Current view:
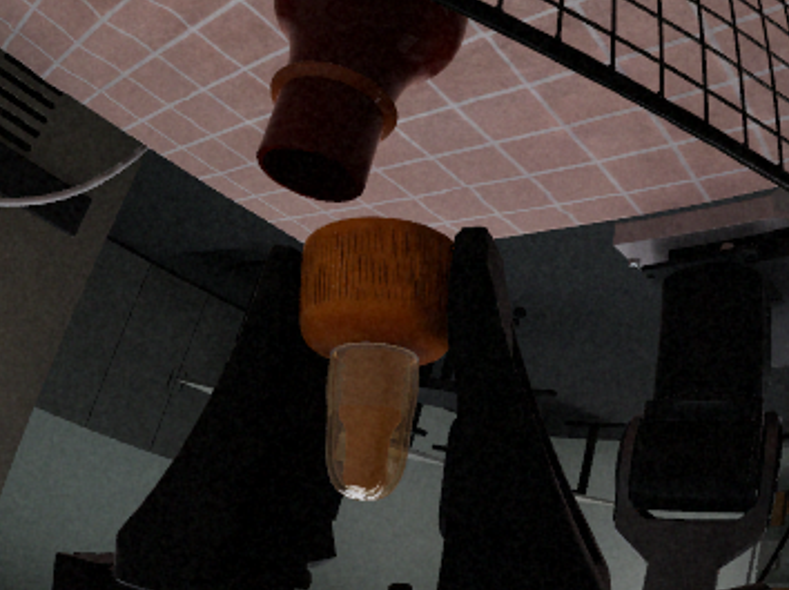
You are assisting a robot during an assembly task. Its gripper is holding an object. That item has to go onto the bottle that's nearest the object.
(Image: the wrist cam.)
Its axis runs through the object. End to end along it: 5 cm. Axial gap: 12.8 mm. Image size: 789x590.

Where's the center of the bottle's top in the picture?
(309, 175)
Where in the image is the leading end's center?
(382, 255)
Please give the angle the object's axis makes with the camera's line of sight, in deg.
63°
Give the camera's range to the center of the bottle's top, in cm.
13.8 cm
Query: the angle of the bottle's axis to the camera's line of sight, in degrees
65°
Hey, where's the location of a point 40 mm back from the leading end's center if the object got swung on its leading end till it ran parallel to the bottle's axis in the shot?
(326, 444)
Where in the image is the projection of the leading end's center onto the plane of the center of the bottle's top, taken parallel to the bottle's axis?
(397, 201)
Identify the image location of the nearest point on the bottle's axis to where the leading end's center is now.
(290, 227)
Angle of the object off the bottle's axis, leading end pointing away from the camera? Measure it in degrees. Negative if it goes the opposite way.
+8
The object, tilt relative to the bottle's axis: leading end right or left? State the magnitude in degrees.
Left, 9°
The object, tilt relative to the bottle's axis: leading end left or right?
Left
